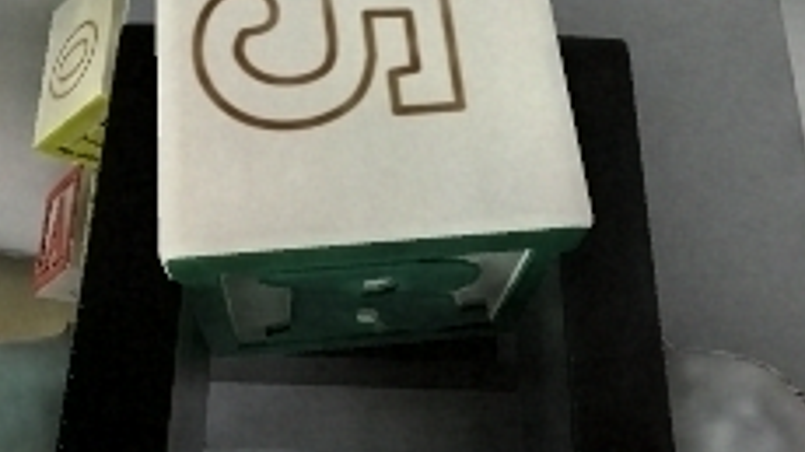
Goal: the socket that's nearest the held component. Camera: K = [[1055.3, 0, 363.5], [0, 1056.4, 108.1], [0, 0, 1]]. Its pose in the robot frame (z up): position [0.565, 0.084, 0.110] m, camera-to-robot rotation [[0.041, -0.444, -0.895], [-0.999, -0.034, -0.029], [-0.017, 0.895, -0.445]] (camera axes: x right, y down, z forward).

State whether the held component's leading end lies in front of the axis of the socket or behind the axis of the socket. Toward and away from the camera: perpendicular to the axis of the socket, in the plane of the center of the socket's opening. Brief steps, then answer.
Leading end at [350, 198], socket at [366, 210]
Gap along the axis ≈ 5.3 mm
Pushed straight in, it lands at [348, 216]
Its miss has a component of 8.9 px toward the viewer
Scale that way ≈ 8.98 px/mm
Offset = 8.9 / 8.98 = 1.0 mm
Final answer: In front

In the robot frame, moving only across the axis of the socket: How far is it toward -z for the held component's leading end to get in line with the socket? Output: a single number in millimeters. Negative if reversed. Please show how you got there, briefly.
Move to the right ≈ 1.9 mm, along [-0.01, -1.00, 0.10]
Move away from the viewer ≈ 1.0 mm, along [0.00, -0.10, -1.00]
z: 1.9 × 0.1 + 1.0 × -1.0 = -0.8 mm
Final answer: 0.8

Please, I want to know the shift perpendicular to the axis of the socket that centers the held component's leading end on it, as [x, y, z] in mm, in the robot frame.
[0.0, -1.9, -0.8]

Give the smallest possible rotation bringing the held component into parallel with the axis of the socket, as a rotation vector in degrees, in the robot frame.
[0, 0, -1]

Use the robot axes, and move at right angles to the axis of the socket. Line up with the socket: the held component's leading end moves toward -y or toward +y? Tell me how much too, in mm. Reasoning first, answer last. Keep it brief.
Move to the right ≈ 1.9 mm, along [-0.01, -1.00, 0.10]
Move away from the viewer ≈ 1.0 mm, along [0.00, -0.10, -1.00]
y: 1.9 × -1.0 + 1.0 × -0.1 = -2.0 mm
Final answer: -y, 2.0 mm

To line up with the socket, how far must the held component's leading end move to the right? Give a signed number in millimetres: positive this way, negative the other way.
1.9

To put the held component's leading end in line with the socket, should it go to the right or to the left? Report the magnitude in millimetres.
Right, 1.9 mm

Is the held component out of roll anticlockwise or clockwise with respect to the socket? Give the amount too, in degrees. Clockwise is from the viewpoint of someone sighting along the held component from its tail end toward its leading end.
Anticlockwise, 7°

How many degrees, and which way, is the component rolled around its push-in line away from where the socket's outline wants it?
7° counterclockwise.

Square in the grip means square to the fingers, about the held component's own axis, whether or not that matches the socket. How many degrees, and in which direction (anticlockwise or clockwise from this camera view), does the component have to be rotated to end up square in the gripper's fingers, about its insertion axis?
7°, clockwise

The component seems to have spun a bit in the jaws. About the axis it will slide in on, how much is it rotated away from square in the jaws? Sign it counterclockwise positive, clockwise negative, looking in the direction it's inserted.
7°

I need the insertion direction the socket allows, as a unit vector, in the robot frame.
[-1.00, 0.01, 0.00]

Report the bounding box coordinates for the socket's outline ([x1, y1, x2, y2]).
[204, 73, 521, 363]

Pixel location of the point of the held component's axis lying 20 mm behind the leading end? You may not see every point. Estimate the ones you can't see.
[355, 110]

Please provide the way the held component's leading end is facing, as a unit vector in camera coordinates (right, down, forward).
[-0.03, 0.44, 0.90]

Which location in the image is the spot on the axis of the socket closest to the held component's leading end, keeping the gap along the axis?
[369, 191]
